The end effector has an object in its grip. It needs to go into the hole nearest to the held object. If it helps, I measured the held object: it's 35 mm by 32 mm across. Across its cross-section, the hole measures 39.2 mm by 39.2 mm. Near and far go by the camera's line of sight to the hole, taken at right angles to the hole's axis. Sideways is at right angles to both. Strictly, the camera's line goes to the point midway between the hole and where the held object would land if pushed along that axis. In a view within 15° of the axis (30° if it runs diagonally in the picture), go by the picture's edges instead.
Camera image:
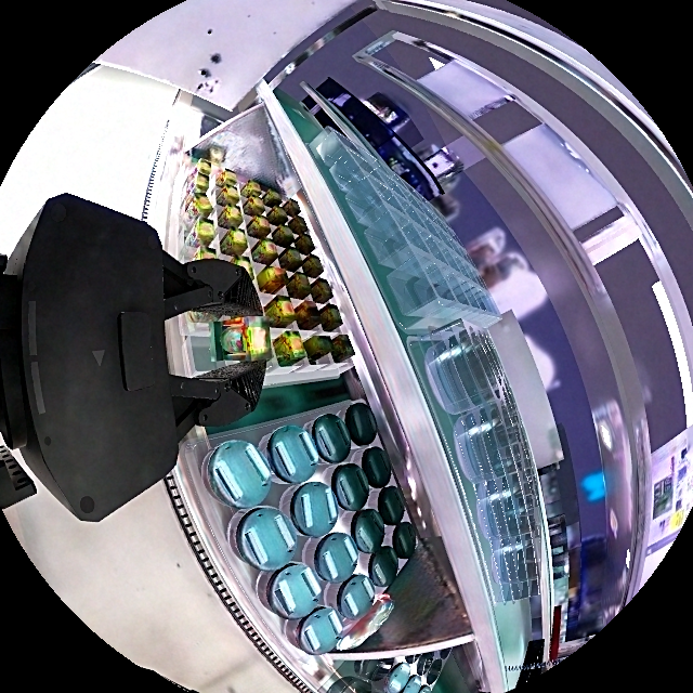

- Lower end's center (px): (224, 340)
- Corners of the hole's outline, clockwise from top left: (189, 329), (226, 331), (234, 369), (195, 371)
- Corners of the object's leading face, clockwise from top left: (208, 326), (237, 324), (239, 353), (210, 357)
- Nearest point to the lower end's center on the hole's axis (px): (220, 340)
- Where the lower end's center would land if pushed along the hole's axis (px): (215, 349)
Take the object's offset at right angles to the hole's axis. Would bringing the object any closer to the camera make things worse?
No
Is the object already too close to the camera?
No
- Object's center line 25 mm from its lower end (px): (239, 339)
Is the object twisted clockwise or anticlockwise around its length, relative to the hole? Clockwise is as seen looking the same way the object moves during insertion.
Anticlockwise
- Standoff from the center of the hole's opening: 20.5 mm
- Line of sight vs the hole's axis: 34 degrees
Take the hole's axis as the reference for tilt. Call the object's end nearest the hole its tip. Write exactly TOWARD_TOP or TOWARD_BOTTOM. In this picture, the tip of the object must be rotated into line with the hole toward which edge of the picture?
TOWARD_BOTTOM
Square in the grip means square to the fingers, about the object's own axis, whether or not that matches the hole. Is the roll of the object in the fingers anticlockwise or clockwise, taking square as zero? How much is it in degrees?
0 degrees
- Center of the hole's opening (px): (211, 350)
